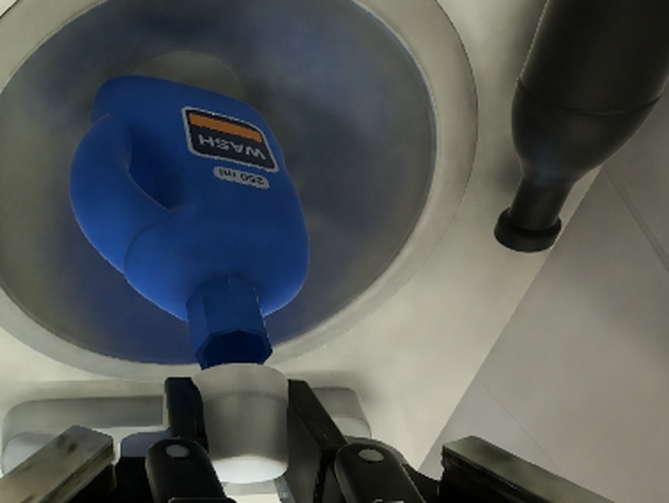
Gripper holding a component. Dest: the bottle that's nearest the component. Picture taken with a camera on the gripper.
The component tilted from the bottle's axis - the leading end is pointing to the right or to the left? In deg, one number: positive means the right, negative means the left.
9
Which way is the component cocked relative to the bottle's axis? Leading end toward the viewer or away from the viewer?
toward
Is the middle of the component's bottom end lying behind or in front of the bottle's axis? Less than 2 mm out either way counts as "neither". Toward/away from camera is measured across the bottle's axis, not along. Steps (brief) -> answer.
Leading end at (237, 384), bottle at (233, 353)
Gap along the axis ≈ 3.9 mm
Pushed straight on, it lands at (234, 372)
Its miss has a component of 18.7 px away from the viewer
Scale that way ≈ 2.49 px/mm
Offset = 18.7 / 2.49 = 7.5 mm
Final answer: behind
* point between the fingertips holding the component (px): (233, 410)
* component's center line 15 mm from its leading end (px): (240, 439)
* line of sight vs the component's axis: 66°
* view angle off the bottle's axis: 49°
